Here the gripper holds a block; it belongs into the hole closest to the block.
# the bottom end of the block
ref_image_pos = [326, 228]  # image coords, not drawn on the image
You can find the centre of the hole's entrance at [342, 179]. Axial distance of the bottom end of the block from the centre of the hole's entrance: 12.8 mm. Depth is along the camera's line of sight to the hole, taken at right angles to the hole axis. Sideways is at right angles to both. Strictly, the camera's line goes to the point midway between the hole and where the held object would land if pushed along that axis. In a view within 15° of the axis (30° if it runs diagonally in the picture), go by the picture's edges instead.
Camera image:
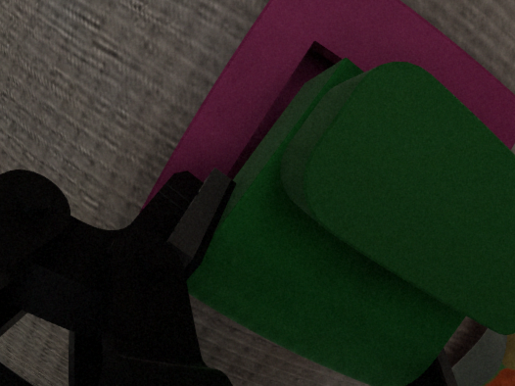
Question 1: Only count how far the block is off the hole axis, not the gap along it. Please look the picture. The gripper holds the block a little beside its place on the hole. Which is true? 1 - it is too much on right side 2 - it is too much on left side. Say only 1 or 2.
2
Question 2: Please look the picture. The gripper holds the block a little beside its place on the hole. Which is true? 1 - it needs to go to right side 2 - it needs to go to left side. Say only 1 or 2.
1
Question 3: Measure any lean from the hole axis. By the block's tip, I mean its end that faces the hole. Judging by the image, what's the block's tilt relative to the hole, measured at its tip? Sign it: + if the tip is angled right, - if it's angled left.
-11°
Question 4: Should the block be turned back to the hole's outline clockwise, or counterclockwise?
counterclockwise
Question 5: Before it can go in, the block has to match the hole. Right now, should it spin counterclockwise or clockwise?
counterclockwise
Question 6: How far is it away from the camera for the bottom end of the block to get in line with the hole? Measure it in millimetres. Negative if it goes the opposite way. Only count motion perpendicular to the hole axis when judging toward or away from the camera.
-7
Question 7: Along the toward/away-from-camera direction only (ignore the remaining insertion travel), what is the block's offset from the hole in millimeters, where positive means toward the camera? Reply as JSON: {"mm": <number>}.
{"mm": -7}
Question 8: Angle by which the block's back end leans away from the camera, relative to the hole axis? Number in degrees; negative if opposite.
-7
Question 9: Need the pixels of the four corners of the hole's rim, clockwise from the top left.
[314, 39], [465, 146], [363, 290], [206, 207]
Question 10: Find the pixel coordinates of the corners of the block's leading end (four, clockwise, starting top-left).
[306, 81], [450, 197], [344, 348], [179, 252]
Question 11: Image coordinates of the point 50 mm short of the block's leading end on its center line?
[403, 287]
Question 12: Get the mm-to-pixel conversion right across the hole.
3.0
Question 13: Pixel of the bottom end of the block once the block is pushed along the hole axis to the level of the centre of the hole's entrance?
[321, 212]
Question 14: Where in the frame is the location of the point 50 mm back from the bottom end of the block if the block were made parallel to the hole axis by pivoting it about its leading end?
[367, 335]
